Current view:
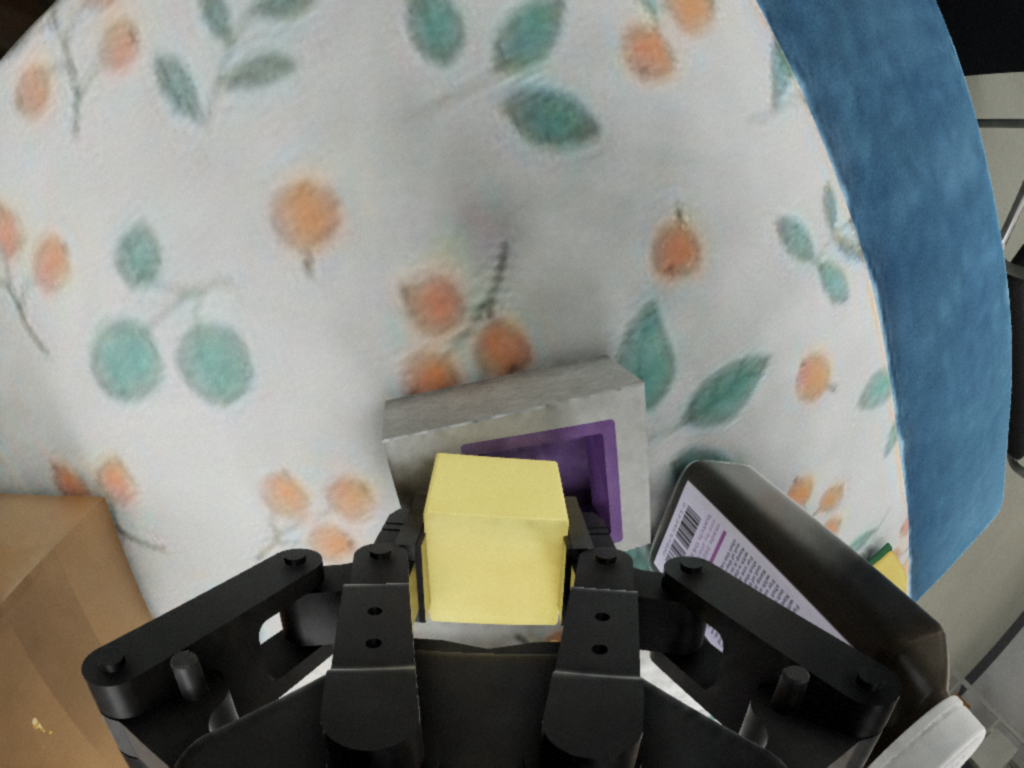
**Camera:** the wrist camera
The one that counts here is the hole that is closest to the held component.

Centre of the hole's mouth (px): (549, 498)
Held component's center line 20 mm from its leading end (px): (495, 545)
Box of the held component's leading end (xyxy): [436, 451, 558, 558]
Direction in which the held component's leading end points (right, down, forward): [-0.01, -0.29, 0.96]

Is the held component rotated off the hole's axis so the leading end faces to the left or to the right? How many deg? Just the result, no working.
Right, 10 degrees

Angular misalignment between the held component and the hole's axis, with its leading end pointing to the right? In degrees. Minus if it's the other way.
10

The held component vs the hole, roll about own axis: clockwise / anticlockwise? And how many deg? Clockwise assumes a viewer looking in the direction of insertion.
Clockwise, 10 degrees

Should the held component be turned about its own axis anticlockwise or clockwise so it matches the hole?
Anticlockwise

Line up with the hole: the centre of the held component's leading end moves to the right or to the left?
Right

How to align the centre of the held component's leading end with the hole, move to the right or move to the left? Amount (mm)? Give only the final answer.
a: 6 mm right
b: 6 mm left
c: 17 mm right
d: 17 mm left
c

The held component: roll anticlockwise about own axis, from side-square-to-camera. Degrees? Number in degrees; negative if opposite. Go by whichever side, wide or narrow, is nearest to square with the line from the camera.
2

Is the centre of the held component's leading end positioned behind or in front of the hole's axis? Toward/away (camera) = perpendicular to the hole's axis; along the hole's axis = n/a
In front

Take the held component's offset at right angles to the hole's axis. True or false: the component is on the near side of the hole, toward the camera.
True

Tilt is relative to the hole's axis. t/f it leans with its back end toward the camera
true
